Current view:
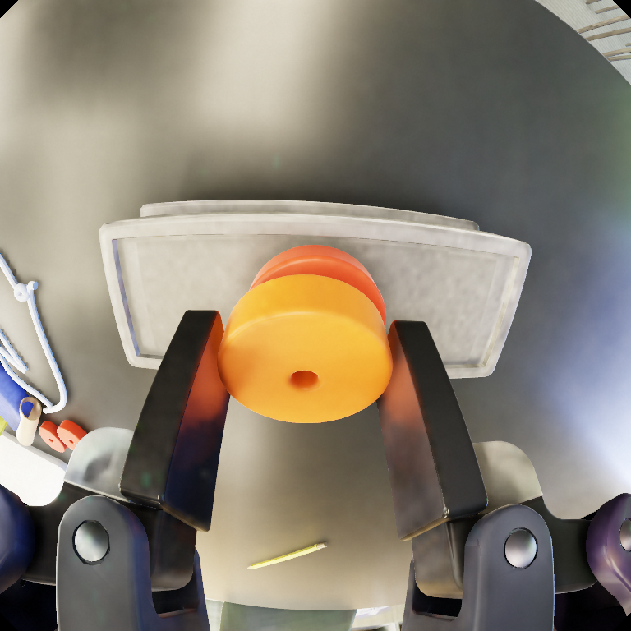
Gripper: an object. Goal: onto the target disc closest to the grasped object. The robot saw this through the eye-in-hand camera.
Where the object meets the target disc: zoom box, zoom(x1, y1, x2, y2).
zoom(100, 160, 420, 480)
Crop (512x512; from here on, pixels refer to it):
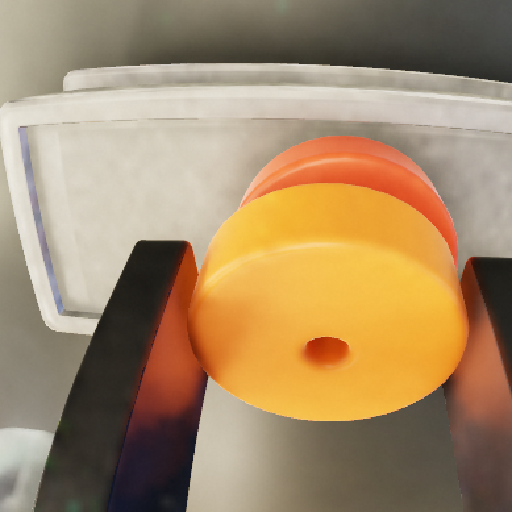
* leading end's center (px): [328, 286]
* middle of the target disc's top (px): [342, 270]
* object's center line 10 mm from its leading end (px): [327, 344]
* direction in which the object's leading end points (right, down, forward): [-0.01, -0.64, 0.77]
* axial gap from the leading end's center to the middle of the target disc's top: 0.0039 m
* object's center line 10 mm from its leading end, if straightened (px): [327, 331]
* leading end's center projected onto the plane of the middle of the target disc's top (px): [329, 272]
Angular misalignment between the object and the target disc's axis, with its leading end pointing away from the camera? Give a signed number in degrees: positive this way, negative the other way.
-13
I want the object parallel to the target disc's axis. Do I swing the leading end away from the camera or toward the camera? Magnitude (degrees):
13° away
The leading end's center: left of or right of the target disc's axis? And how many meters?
0.0019 m left
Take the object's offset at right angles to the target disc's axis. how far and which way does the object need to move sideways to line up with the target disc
1.9 mm right
